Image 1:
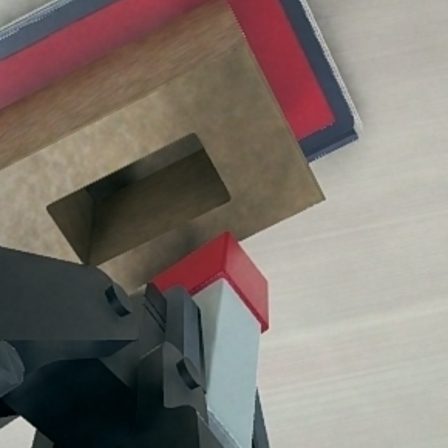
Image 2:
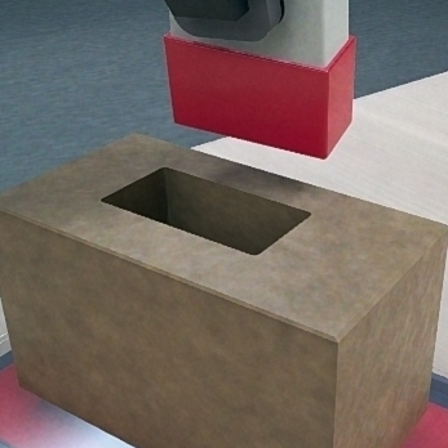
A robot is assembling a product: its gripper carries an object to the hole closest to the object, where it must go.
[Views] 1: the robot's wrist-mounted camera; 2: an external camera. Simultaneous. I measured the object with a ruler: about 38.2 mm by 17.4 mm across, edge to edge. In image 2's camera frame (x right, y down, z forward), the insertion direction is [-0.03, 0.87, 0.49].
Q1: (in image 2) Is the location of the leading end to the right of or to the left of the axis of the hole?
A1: Right
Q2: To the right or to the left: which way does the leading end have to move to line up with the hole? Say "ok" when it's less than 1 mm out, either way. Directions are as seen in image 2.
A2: Left
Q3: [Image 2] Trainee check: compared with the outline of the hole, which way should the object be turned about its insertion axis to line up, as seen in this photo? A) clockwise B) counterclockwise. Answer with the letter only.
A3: A
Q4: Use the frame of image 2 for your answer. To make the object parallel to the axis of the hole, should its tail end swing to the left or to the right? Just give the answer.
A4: Right
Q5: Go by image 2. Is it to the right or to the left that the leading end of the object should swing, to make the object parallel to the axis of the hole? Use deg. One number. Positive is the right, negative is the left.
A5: -2
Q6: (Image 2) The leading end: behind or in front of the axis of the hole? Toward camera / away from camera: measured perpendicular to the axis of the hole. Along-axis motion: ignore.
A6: Behind
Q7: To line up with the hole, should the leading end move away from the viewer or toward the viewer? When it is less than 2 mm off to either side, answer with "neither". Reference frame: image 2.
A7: Toward
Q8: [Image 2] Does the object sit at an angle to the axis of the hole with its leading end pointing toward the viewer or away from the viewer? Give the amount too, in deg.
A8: Away, 11°
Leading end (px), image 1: (186, 296)
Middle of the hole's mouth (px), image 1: (139, 203)
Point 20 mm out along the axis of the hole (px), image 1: (140, 243)
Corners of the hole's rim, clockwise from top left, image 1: (44, 206), (194, 131), (233, 199), (87, 271)
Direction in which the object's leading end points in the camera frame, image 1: [0.07, -0.25, 0.97]
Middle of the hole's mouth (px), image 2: (205, 206)
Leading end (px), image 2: (263, 122)
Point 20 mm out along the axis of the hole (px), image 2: (200, 121)
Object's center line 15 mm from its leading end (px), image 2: (261, 64)
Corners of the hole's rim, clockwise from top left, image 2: (98, 200), (164, 166), (313, 213), (256, 256)
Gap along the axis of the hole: 1.2 cm
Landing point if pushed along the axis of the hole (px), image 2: (263, 169)
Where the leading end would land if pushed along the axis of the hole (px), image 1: (183, 270)
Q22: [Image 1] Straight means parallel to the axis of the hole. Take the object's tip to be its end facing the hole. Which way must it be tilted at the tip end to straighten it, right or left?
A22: left
